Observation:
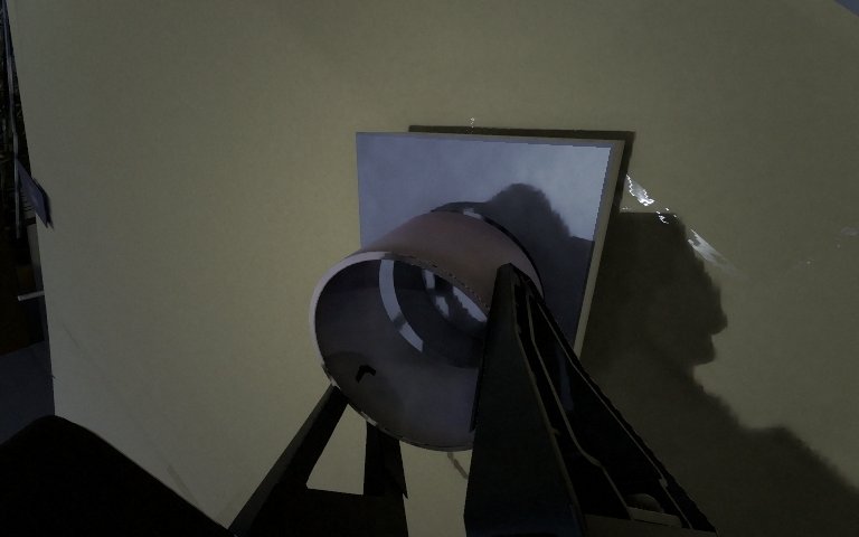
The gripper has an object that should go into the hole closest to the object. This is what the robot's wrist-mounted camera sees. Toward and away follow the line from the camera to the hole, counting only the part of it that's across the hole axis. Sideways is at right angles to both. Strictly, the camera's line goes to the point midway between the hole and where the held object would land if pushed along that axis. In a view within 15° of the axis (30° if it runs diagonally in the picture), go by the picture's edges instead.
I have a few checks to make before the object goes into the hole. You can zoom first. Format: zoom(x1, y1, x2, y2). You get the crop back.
zoom(300, 110, 660, 470)
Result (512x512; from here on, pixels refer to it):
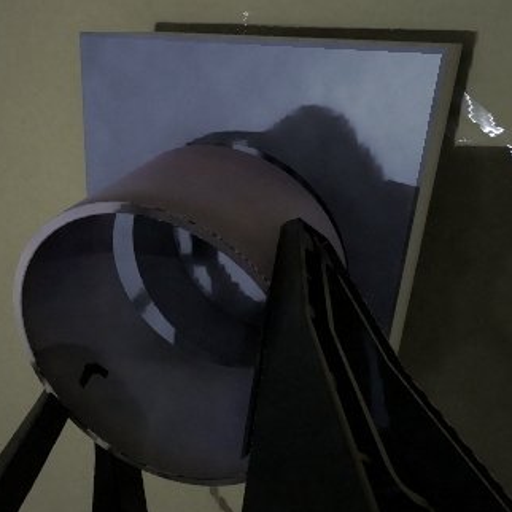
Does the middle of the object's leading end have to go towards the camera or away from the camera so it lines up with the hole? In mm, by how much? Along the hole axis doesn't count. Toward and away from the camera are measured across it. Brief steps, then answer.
Leading end at [215, 268], hole at [228, 260]
Gap along the axis ≈ 14.4 mm
Pushed straight in, it lands at [235, 253]
Its miss has a component of 10.0 px towards the camera
Scale that way ≈ 2.38 px/mm
Offset = 10.0 / 2.38 = 4.2 mm
Answer: Away, 4.2 mm
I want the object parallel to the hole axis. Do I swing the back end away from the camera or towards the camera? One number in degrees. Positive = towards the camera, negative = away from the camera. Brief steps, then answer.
Leading end at [215, 268]
30 mm back along its center line: [176, 318]
If it were straight, that would be at [165, 309]
The difference has a component of 2.1 px towards the camera
At about 2.66 px/mm, that's 2.1 / 2.66 = 0.8 mm
Its back end leans asin(0.8 / 30) = 2° that way, so its leading end points away from the camera
Answer: -2
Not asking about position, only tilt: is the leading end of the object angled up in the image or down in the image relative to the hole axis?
Up
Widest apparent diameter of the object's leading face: 257 px
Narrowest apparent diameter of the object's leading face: 209 px
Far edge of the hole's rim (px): [161, 314]
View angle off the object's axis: 36°
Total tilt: 8°
